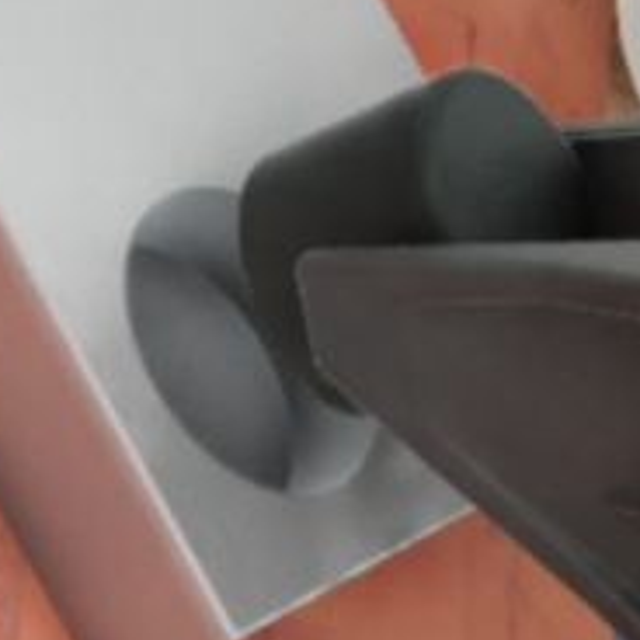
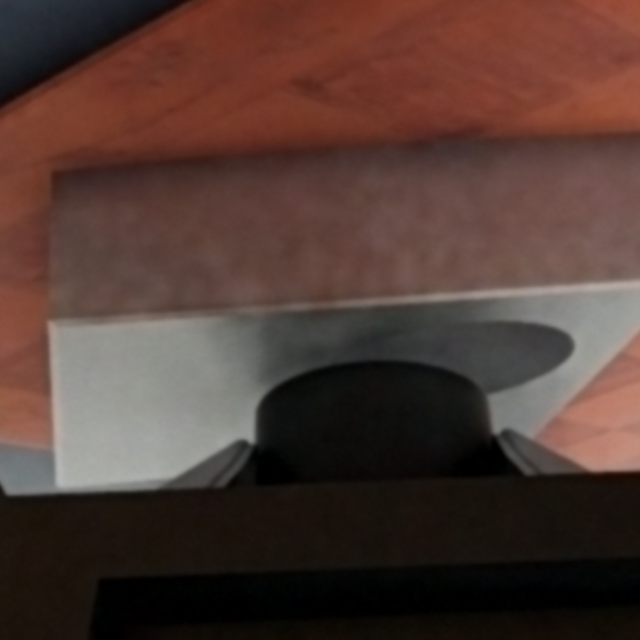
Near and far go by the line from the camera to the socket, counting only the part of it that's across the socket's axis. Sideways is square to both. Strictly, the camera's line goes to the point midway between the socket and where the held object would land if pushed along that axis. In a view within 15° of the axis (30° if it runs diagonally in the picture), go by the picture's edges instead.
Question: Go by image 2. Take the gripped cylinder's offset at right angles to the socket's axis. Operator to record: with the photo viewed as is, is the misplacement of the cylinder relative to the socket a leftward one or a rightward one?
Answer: Leftward

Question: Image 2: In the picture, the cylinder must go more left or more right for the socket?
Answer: More right

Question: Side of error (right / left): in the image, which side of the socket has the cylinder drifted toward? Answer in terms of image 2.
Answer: Left

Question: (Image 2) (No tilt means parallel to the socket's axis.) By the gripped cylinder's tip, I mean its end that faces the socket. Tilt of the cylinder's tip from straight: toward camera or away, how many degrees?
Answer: Away, 9°

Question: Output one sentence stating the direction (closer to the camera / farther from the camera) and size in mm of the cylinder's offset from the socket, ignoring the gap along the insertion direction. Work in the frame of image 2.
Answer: The cylinder is 0.7 mm closer to the camera.

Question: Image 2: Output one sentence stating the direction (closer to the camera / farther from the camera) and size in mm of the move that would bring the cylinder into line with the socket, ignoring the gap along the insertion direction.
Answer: Move it 0.7 mm farther from the camera.

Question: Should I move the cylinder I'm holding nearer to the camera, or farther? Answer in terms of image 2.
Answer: I should move it farther.

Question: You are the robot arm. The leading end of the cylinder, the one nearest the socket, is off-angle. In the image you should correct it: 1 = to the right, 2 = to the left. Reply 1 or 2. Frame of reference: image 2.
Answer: 2

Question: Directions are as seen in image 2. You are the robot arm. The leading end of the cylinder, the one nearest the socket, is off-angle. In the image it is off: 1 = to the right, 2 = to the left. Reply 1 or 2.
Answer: 1
